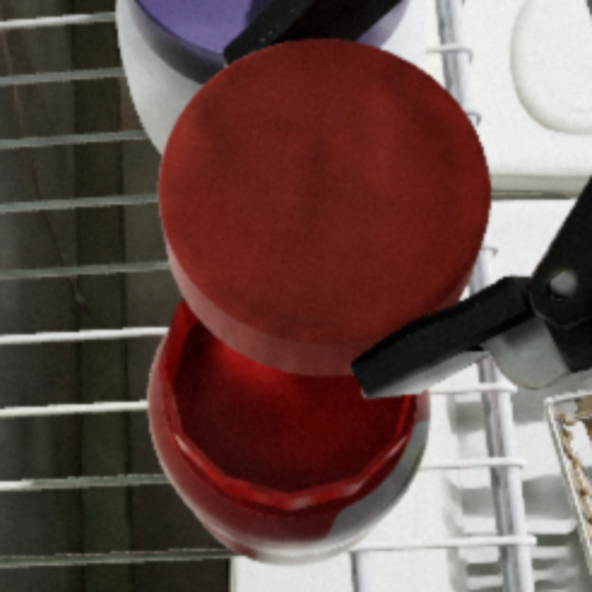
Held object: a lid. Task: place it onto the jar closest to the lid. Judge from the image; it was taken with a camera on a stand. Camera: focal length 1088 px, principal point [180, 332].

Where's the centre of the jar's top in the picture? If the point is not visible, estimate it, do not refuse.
[289, 366]
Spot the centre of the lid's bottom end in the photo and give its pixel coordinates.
[318, 228]
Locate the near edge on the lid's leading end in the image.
[306, 378]
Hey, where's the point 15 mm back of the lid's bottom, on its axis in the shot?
[321, 198]
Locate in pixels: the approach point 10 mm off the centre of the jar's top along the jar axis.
[289, 354]
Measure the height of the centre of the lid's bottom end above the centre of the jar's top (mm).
20 mm
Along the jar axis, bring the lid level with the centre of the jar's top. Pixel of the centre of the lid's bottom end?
[315, 262]
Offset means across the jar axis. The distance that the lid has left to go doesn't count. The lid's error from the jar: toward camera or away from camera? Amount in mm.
Away from camera, 25 mm.
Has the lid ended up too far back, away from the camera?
Yes
